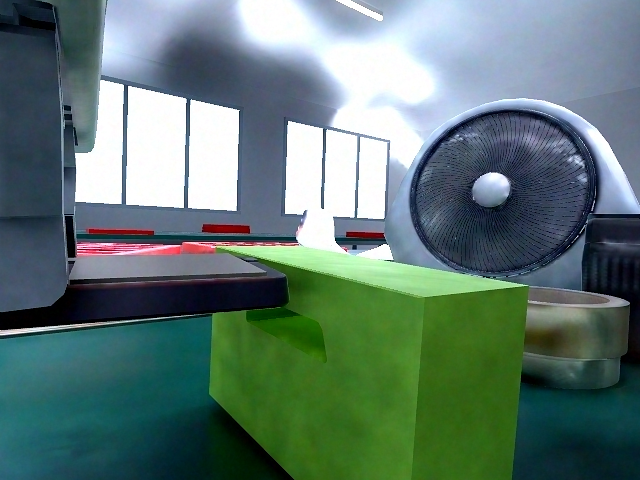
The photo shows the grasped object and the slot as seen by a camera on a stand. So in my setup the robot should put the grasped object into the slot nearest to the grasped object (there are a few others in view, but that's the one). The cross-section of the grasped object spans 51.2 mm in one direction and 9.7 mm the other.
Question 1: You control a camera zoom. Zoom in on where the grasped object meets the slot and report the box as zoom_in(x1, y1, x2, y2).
zoom_in(50, 120, 400, 470)
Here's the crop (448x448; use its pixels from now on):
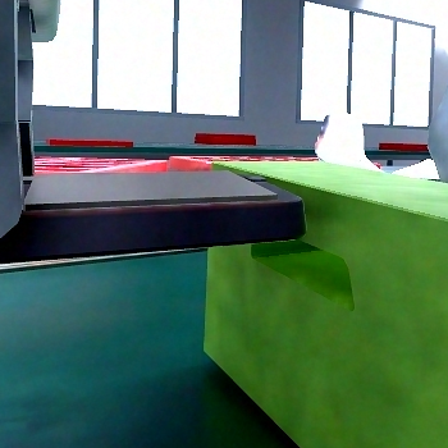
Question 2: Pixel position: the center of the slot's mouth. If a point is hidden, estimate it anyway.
[296, 260]
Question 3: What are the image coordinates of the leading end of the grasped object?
[278, 200]
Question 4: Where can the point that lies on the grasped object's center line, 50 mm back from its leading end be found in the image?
[66, 209]
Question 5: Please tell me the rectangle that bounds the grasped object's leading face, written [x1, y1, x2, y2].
[251, 175, 311, 234]
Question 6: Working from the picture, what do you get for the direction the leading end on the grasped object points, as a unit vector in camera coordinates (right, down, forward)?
[0.89, 0.00, 0.46]
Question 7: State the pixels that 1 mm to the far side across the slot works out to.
1.9
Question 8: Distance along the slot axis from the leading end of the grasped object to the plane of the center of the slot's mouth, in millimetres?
4 mm
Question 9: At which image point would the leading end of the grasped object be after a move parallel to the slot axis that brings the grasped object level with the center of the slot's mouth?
[292, 199]
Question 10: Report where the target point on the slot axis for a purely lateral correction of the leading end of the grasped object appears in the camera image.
[281, 262]
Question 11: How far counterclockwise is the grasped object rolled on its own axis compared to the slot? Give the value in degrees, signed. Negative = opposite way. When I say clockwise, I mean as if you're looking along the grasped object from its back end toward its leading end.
-1
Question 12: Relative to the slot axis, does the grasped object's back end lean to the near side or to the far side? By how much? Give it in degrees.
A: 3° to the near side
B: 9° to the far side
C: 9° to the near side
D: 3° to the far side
B
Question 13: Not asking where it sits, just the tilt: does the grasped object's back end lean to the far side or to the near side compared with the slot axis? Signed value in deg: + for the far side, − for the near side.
9
